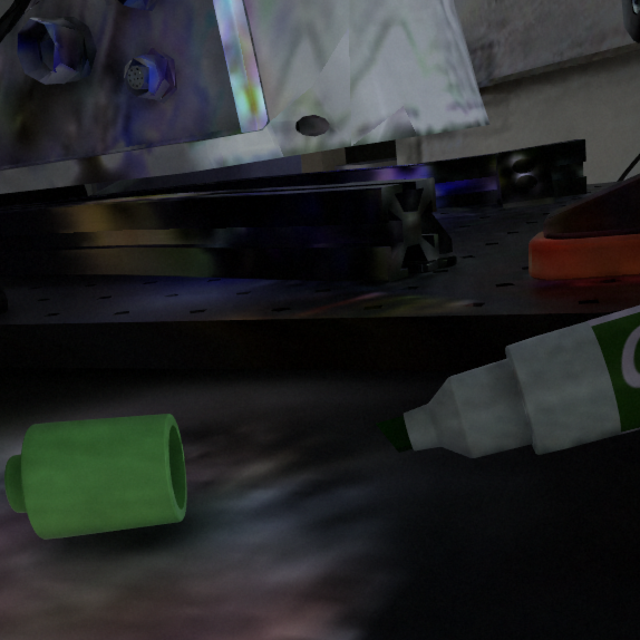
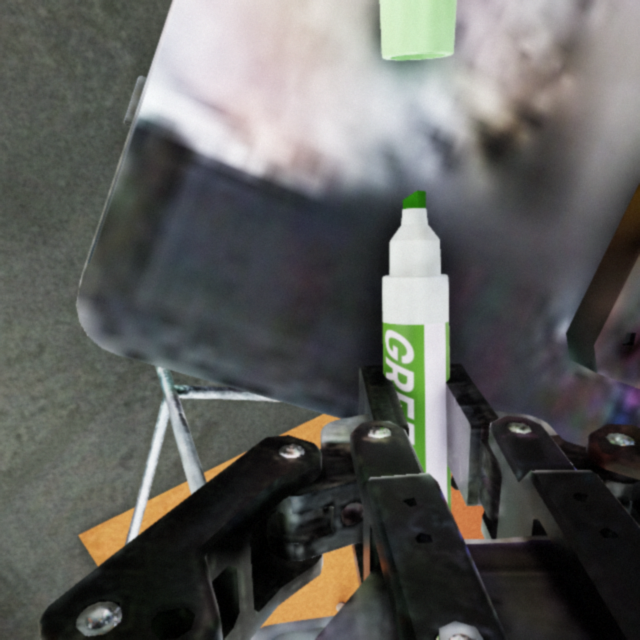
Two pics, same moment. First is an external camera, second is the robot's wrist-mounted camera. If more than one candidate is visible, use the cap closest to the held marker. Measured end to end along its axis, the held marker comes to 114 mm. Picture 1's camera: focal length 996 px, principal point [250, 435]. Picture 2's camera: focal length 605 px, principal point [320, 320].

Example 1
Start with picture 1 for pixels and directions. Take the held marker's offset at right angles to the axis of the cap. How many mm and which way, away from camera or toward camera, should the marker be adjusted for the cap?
1.6 mm away from the camera.

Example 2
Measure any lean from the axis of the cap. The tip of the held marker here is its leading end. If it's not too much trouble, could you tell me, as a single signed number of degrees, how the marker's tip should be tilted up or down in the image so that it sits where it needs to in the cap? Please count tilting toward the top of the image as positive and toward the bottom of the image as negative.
+10°

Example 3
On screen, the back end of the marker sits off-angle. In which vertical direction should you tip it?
Down

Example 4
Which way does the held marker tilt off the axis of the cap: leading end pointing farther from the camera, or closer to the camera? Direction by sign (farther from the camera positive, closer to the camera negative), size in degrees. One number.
+8

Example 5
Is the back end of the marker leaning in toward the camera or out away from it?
toward
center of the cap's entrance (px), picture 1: [177, 467]
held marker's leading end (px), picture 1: [380, 436]
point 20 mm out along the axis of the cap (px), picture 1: [303, 454]
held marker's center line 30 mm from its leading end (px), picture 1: [577, 381]
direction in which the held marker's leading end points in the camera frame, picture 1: [-0.94, 0.27, 0.22]
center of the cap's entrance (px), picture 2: [417, 56]
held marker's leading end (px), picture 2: [416, 191]
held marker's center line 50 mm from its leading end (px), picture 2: [418, 383]
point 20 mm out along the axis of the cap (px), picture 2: [416, 142]
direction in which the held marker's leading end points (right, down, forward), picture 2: [-0.03, -0.99, -0.10]
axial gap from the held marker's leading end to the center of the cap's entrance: 32.0 mm
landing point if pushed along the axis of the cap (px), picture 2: [417, 55]
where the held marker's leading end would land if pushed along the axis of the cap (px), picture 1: [174, 458]

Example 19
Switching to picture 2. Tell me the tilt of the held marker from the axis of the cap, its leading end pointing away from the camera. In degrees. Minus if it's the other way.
+13
